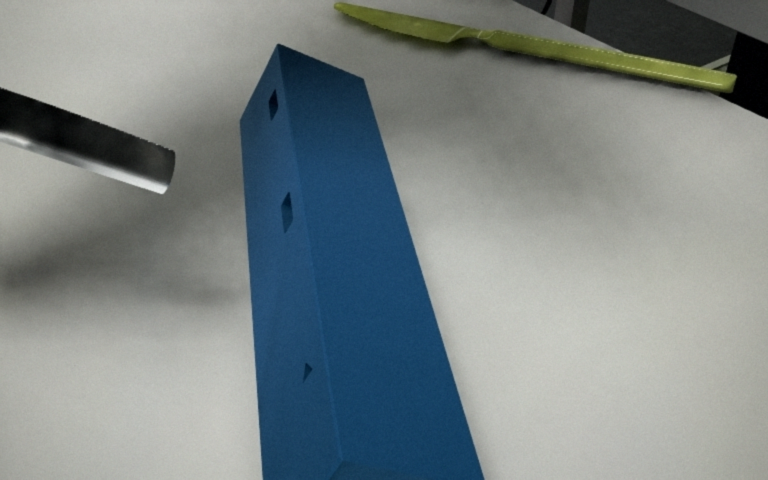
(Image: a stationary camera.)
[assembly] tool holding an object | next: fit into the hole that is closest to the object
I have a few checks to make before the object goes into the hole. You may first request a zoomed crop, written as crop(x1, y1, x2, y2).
crop(0, 0, 410, 410)
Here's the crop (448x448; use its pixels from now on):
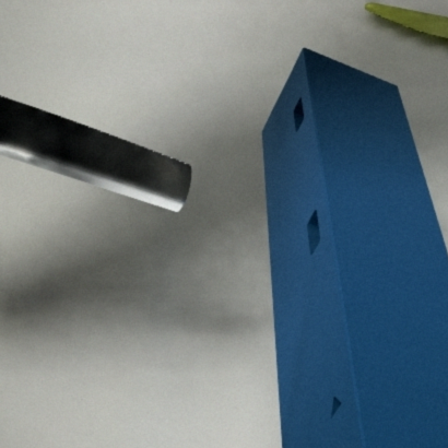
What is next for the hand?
Turn the object 24° counterclockwise, as seen from its rear end. Then guide it straight in.
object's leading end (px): [187, 189]
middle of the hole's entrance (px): [313, 232]
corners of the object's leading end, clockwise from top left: [194, 164], [186, 205], [180, 214], [189, 173]
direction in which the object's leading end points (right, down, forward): [0.87, 0.28, 0.39]
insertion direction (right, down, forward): [0.87, 0.29, 0.41]
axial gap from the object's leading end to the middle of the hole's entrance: 28 mm
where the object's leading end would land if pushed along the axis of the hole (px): [314, 231]
